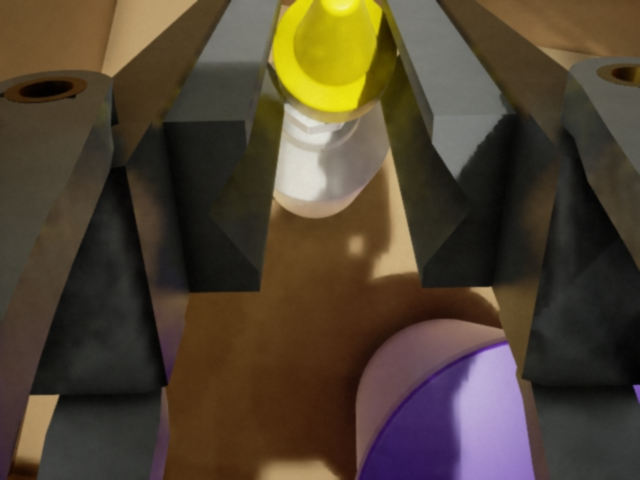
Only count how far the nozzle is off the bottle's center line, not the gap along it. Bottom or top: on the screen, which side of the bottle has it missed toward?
top
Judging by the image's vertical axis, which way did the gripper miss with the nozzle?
Up
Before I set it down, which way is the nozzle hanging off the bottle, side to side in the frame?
Right
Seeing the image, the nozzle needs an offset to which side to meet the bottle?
The left
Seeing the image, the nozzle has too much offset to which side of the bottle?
The right
